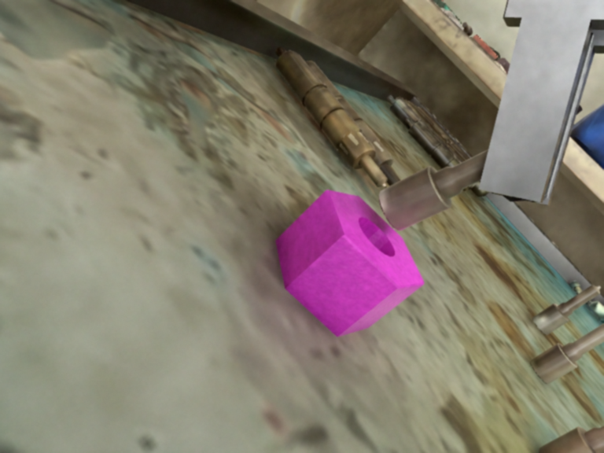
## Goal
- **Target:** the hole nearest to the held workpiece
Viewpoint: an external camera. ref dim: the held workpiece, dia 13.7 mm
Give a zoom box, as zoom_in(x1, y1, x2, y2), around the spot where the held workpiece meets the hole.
zoom_in(290, 70, 480, 260)
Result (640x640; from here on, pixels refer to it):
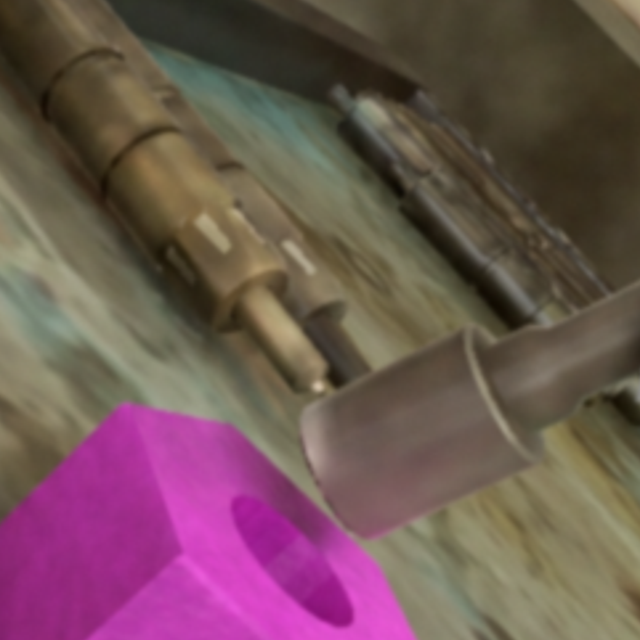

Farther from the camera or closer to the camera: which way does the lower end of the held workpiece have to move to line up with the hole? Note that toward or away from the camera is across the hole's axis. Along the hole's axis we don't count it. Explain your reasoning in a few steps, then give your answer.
Leading end at (337, 473), hole at (292, 560)
Gap along the axis ≈ 5.7 mm
Pushed straight in, it lands at (293, 513)
Its miss has a component of 32.2 px farther from the camera
Scale that way ≈ 3.3 px/mm
Offset = 32.2 / 3.3 = 9.8 mm
Answer: Closer

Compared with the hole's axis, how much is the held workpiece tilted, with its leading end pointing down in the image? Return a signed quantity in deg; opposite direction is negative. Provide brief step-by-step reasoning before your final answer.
Leading end at (337, 473)
20 mm back along its center line: (537, 376)
If it were straight, that would be at (504, 324)
The difference has a component of 61.3 px down in the image
At about 11.56 px/mm, that's 61.3 / 11.56 = 5.3 mm
Its back end leans asin(5.3 / 20) = 15° that way, so its leading end points up in the image
Answer: -15

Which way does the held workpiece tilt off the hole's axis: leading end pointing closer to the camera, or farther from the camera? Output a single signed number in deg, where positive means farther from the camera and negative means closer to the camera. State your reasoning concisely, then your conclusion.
If it were straight, the held workpiece would be seen about 75° from end-on
It's seen about 71° from end-on
Its back end leans 75 - 71 = 4° closer to the camera, so its leading end points farther from the camera
Answer: 4

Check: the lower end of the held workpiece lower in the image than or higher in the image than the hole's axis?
Higher

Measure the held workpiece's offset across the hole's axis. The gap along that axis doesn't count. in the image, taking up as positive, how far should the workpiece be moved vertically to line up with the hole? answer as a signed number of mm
-3.1 mm
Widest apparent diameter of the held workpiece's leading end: 150 px
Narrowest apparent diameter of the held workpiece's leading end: 50 px
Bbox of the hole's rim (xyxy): [230, 494, 353, 627]
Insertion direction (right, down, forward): [-0.66, 0.64, 0.40]
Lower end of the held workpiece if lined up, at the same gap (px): (340, 518)
